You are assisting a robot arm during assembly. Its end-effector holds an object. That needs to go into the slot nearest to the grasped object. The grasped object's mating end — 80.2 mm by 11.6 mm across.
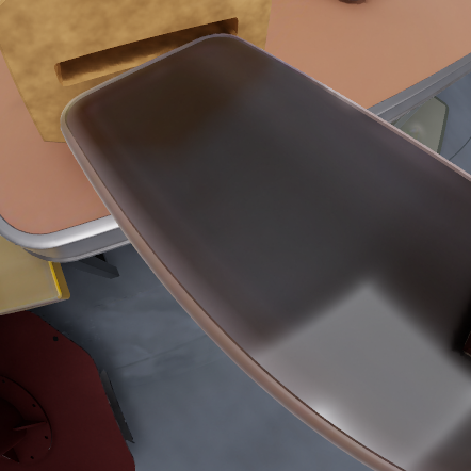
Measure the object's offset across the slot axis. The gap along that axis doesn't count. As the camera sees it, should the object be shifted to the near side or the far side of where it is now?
the near side

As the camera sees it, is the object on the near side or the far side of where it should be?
the far side

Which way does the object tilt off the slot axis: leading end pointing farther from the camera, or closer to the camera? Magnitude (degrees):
Farther, 1°

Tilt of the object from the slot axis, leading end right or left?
Left

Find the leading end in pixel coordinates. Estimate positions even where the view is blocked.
(146, 72)

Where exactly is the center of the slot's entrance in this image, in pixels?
(151, 49)

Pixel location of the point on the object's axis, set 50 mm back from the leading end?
(232, 146)

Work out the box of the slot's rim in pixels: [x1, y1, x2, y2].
[53, 16, 238, 88]

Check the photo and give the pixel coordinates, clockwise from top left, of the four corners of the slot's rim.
(53, 64), (238, 16), (236, 39), (61, 88)

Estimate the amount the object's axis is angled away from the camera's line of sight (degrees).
42°

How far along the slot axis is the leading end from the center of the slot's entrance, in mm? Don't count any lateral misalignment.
10 mm

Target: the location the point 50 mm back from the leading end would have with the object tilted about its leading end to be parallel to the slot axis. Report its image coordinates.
(198, 172)

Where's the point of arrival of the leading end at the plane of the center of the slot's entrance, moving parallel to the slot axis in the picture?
(139, 58)
